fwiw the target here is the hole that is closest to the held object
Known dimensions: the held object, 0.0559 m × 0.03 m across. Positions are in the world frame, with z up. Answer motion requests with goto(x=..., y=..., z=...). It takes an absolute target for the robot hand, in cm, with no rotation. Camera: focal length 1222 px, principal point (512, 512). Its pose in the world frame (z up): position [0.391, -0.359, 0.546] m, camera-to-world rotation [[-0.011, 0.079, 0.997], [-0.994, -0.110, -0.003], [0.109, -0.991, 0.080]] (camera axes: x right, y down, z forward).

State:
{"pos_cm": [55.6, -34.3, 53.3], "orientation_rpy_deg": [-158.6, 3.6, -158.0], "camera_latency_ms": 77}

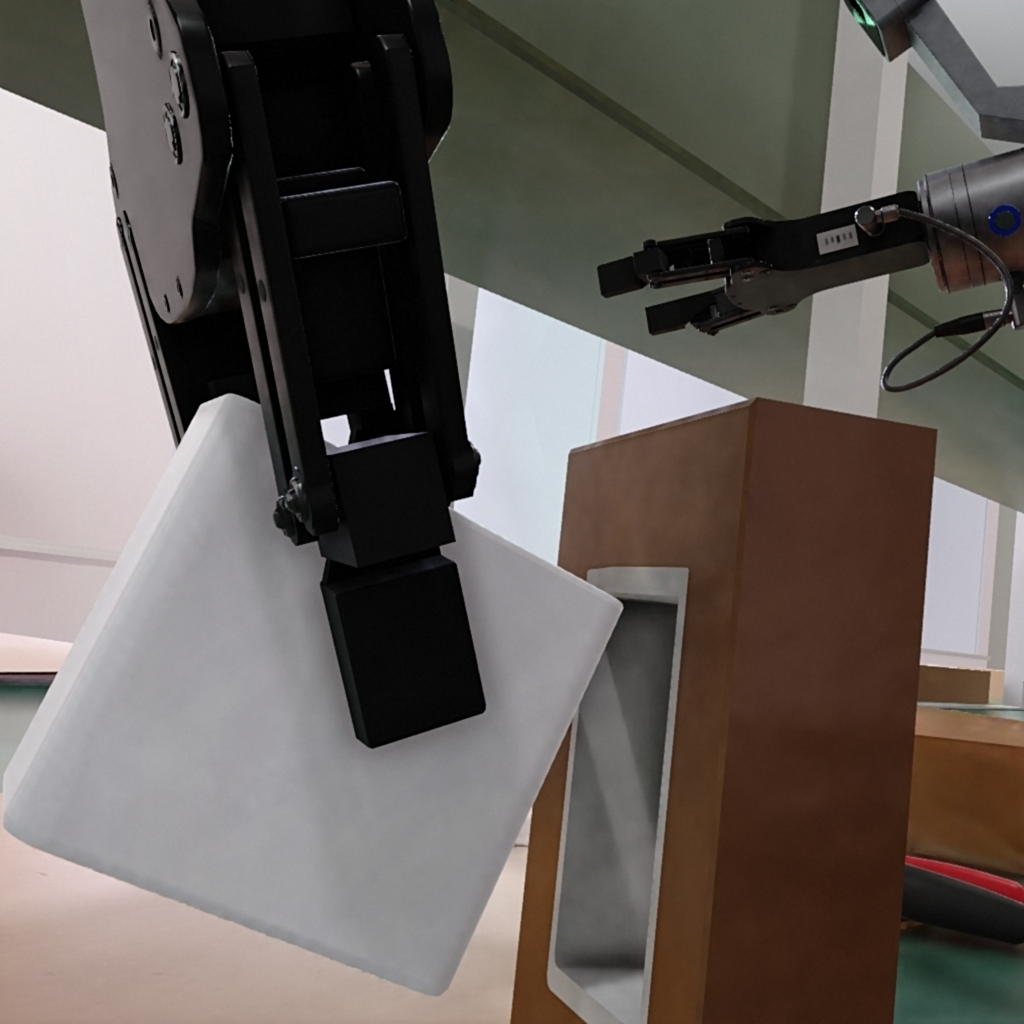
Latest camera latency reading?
77 ms

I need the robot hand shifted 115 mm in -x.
goto(x=44.1, y=-34.3, z=53.3)

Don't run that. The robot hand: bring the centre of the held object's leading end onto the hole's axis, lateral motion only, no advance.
goto(x=55.3, y=-34.4, z=53.2)
